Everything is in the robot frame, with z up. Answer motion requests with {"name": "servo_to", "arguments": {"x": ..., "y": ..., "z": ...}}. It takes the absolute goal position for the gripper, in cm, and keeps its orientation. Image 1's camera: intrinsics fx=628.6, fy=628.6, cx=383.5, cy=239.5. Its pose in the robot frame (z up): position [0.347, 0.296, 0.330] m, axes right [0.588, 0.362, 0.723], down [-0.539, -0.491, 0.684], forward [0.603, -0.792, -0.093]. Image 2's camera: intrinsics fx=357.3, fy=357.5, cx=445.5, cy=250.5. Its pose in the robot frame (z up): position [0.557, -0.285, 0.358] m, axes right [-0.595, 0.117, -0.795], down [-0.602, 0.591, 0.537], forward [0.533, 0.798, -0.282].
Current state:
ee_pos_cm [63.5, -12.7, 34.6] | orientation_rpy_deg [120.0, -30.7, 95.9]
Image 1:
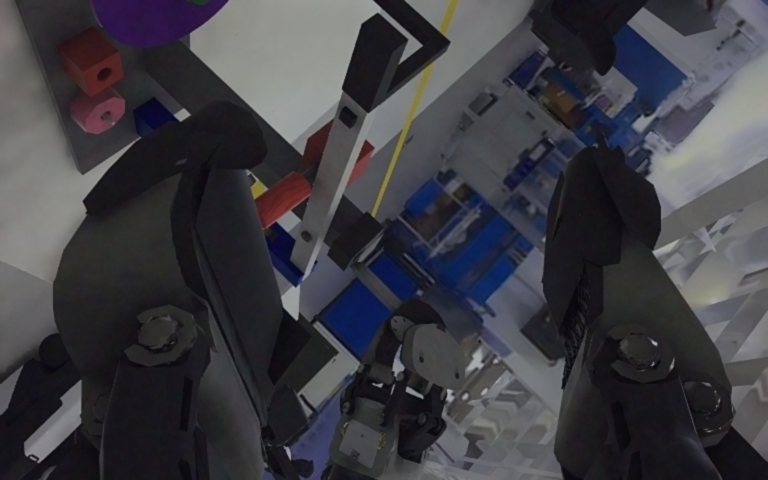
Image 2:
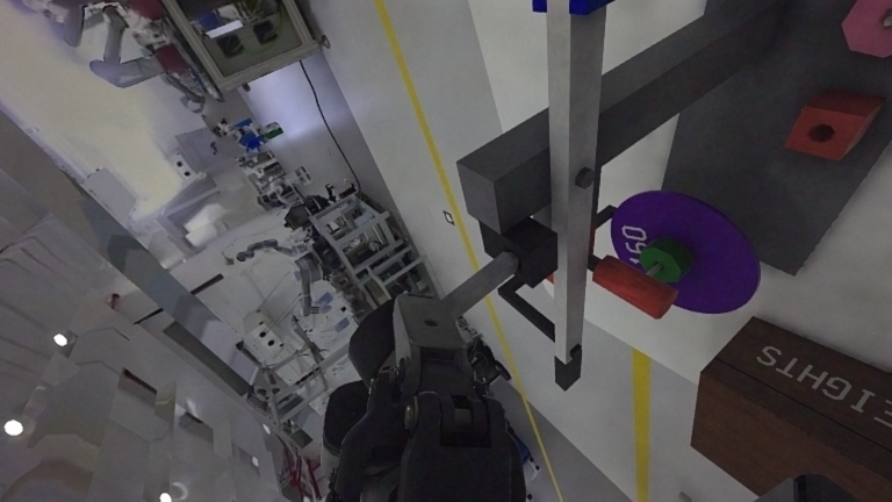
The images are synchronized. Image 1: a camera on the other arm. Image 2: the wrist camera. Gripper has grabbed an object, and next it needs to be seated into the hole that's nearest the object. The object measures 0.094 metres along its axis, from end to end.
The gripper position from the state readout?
[63.5, -12.7, 34.6]
